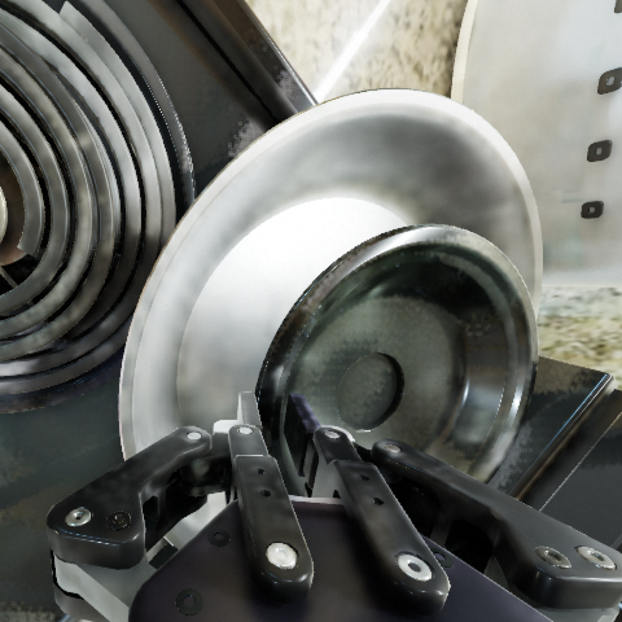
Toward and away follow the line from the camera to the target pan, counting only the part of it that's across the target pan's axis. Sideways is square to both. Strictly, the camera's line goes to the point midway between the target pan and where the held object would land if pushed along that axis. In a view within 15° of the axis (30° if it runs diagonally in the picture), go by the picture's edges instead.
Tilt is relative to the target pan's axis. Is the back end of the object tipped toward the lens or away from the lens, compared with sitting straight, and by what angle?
Toward the lens, 7.3°

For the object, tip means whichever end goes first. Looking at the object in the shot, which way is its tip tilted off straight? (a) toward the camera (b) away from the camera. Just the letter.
b

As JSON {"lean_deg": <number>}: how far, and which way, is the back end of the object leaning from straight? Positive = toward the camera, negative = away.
{"lean_deg": 7.3}

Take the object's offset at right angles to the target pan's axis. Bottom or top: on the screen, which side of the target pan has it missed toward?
bottom

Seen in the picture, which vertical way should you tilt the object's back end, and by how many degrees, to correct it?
Down, 2.2°
